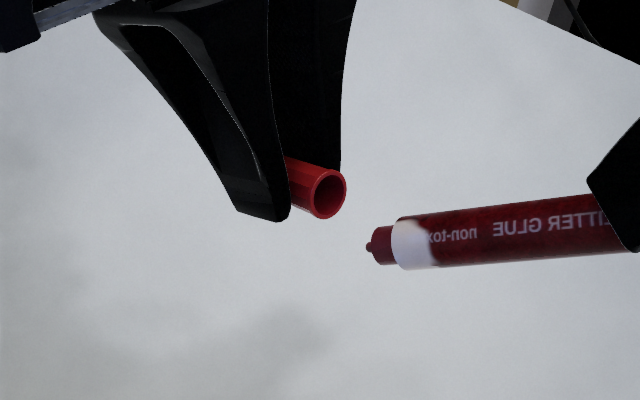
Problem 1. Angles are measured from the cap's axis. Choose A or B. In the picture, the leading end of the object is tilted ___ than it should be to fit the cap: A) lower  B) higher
A
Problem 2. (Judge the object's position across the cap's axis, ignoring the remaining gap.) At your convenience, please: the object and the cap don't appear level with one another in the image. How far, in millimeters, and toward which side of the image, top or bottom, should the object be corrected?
Toward the top, 10 mm
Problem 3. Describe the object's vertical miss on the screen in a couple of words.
Too far down
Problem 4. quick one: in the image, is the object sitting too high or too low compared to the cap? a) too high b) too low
b
